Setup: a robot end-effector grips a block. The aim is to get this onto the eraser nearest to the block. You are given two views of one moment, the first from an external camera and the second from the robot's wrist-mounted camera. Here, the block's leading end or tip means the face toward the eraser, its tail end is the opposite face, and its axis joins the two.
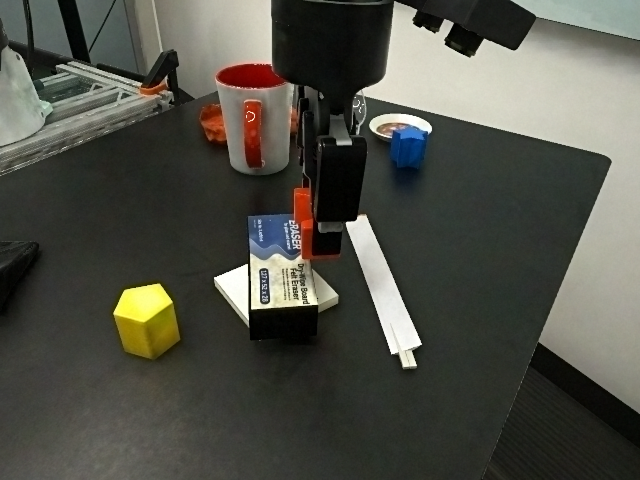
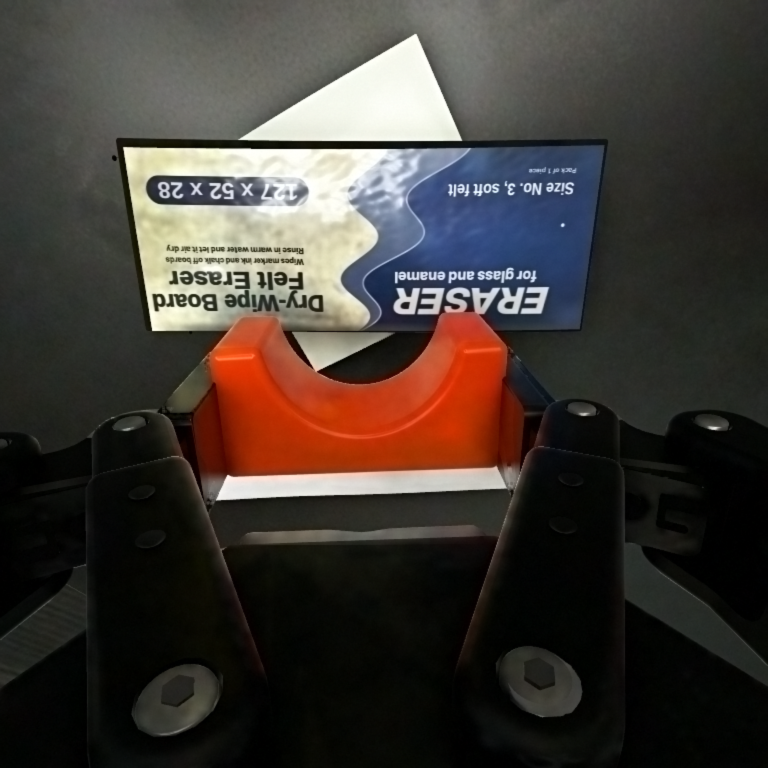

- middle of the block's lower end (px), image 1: [315, 237]
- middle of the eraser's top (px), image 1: [278, 256]
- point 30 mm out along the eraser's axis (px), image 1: [277, 226]
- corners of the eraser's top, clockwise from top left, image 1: [246, 215], [302, 212], [319, 308], [248, 313]
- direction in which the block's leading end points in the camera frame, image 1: [-0.03, 0.82, 0.57]
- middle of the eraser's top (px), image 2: [362, 242]
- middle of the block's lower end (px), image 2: [361, 367]
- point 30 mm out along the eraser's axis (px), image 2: [361, 256]
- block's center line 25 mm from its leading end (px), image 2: [361, 406]
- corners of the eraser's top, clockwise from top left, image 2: [109, 138], [608, 140], [581, 332], [141, 334]
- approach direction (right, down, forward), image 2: [-0.03, -0.35, 0.94]
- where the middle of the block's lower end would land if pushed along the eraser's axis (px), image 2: [361, 348]
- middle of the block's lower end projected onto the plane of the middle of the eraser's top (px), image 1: [315, 254]
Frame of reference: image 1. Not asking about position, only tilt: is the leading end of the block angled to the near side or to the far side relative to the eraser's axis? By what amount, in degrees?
near side, 1 deg
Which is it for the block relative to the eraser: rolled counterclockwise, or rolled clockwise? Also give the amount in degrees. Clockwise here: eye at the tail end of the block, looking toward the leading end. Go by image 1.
counterclockwise, 1 deg
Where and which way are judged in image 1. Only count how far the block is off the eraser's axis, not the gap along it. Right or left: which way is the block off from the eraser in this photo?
It's off to the right.
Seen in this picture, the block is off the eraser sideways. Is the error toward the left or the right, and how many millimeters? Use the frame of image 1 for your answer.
Toward the right, 30.0 mm
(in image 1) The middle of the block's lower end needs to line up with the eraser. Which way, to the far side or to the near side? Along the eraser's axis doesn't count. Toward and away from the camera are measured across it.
near side
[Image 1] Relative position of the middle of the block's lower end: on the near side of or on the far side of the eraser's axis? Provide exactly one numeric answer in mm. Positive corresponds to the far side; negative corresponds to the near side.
2.1
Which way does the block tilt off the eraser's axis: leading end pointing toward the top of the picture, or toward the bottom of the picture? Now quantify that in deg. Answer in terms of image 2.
up, 1 deg
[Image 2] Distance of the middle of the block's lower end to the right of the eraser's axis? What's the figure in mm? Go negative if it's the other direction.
-0.6
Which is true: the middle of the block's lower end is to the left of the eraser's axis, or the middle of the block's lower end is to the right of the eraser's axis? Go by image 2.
left
